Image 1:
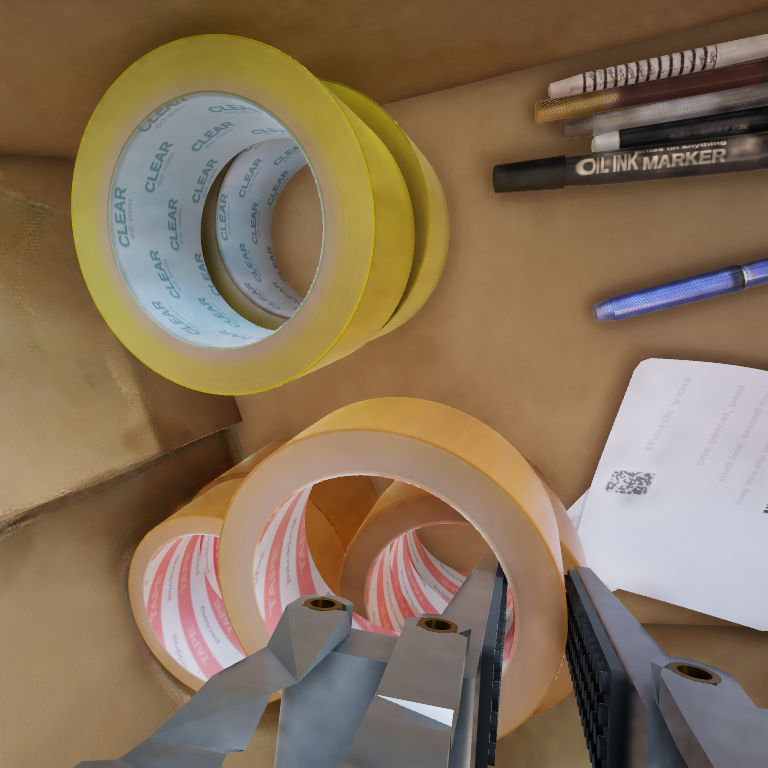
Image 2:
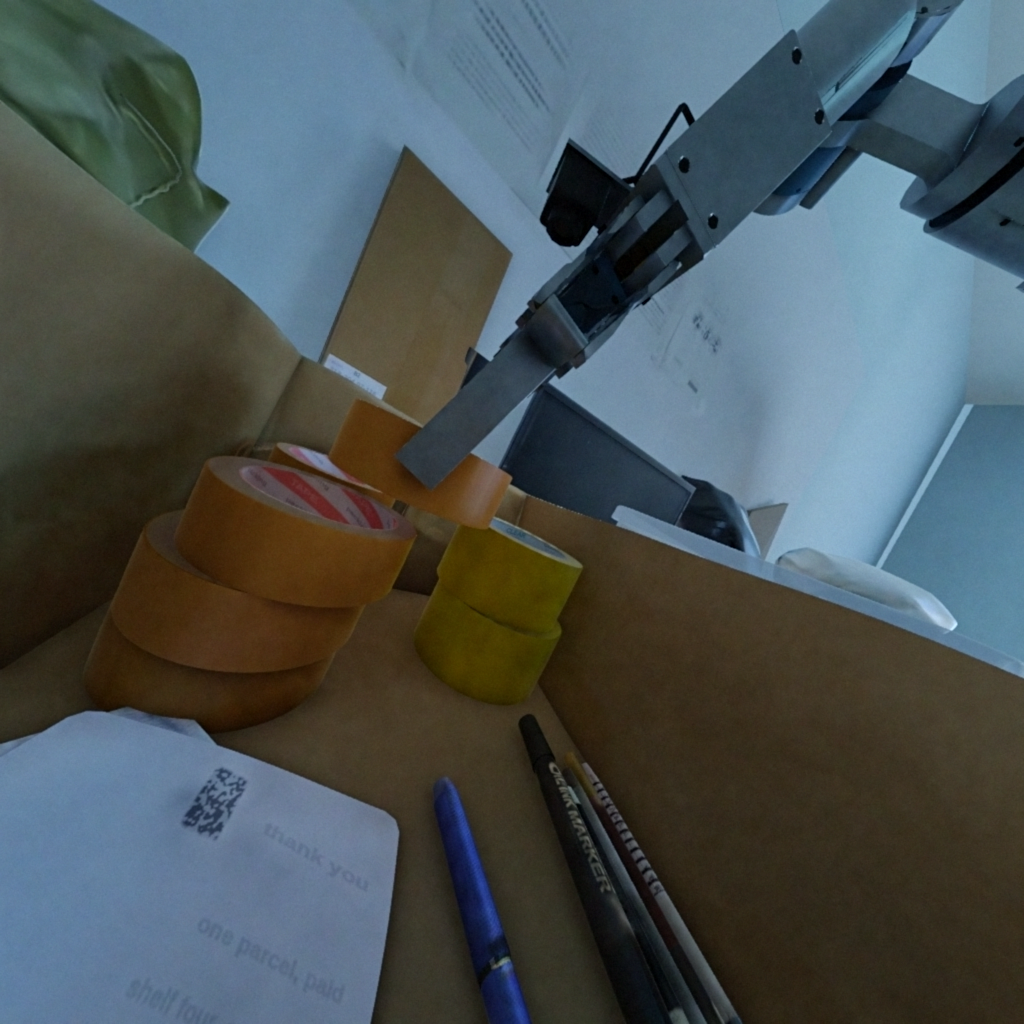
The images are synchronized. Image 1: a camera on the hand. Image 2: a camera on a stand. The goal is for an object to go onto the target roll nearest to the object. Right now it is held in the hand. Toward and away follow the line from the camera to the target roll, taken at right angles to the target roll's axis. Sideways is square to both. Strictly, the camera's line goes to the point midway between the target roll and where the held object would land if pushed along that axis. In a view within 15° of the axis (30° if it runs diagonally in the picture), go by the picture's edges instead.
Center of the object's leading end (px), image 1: (405, 538)
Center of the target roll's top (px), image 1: (459, 612)
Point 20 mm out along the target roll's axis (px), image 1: (452, 649)
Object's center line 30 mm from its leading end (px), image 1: (380, 590)
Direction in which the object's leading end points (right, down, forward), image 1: [0.27, -0.20, 0.94]
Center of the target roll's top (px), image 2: (328, 497)
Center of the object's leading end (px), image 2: (414, 493)
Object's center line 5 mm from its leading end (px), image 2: (418, 486)
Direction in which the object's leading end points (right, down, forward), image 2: [-0.44, 0.90, 0.05]
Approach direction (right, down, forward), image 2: [-0.44, 0.90, 0.06]
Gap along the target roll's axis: 18.8 mm
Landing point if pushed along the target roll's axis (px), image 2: (402, 520)
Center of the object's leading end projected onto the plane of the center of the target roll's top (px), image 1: (416, 514)

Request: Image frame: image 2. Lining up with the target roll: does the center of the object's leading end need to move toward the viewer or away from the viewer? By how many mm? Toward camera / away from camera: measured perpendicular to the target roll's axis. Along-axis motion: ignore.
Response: Toward, 13.8 mm

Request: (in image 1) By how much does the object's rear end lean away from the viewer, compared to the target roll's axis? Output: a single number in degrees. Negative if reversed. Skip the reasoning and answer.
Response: +0.1

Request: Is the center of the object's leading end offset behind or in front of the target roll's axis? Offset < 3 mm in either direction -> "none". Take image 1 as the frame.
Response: In front

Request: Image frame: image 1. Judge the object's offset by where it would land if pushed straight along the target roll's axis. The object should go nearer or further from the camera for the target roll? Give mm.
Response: Further, 34.1 mm.
